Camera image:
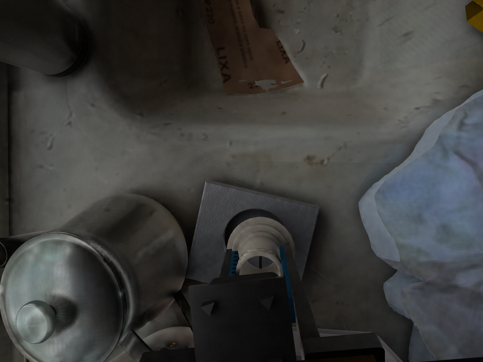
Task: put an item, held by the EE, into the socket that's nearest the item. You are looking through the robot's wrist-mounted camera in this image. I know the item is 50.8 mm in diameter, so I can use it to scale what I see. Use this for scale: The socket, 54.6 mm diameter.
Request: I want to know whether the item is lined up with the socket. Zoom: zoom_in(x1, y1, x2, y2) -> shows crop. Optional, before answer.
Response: zoom_in(200, 170, 330, 300)
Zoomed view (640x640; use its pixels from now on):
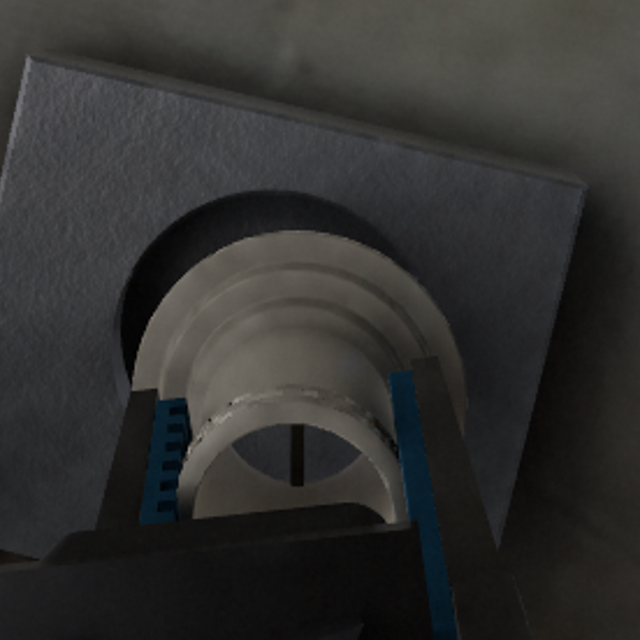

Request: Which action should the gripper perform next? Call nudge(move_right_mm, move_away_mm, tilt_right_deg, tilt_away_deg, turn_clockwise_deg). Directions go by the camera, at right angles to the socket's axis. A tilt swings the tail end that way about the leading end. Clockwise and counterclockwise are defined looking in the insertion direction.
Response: nudge(-4.8, -0.5, 0, 1, 0)

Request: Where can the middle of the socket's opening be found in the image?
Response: [272, 351]

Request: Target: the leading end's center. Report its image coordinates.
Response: [298, 395]

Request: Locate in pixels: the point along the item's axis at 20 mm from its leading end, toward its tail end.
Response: [296, 435]

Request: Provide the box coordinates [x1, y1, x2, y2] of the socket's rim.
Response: [111, 190, 436, 511]

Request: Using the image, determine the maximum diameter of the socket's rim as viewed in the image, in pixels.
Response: 328

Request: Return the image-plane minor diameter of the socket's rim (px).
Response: 318

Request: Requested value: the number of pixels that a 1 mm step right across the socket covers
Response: 6.0

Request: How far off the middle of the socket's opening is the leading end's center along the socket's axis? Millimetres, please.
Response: Unclear when looking along the axis: roughly 15 to 42 mm. A side view would help.

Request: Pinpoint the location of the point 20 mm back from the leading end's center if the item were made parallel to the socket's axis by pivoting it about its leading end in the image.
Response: [295, 437]

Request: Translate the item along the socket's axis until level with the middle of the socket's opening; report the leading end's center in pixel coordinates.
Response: [300, 357]

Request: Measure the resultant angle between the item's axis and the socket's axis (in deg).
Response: 1
